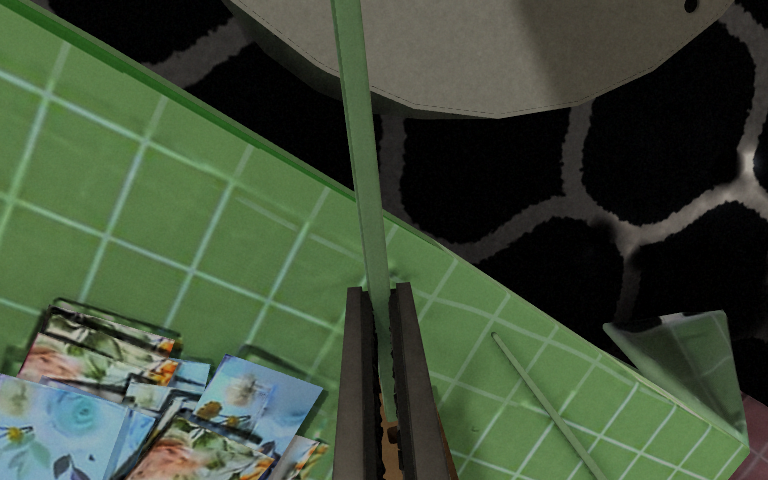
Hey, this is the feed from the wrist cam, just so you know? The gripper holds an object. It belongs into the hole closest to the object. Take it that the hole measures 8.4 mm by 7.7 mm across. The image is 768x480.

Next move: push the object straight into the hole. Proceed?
Not yet. Swing the object's tail end 2° toward the viewer, pivoting on its leading end. Twist it 2° clockwise, as seen from its tail end. Move the object 3 mm away from the viewer. Then guide it straight in.
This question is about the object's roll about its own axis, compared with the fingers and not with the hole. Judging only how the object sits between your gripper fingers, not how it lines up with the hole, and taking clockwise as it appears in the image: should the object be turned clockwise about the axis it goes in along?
Yes
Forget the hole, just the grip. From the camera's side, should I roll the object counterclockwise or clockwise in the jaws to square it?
clockwise
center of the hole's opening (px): [396, 434]
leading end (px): [393, 415]
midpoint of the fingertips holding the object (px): [381, 312]
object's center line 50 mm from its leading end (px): [386, 351]
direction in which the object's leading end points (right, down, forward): [0.06, 0.71, 0.70]
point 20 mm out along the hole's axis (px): [395, 418]
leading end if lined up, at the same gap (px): [394, 408]
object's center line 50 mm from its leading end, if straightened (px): [388, 356]
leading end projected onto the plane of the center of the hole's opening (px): [395, 440]
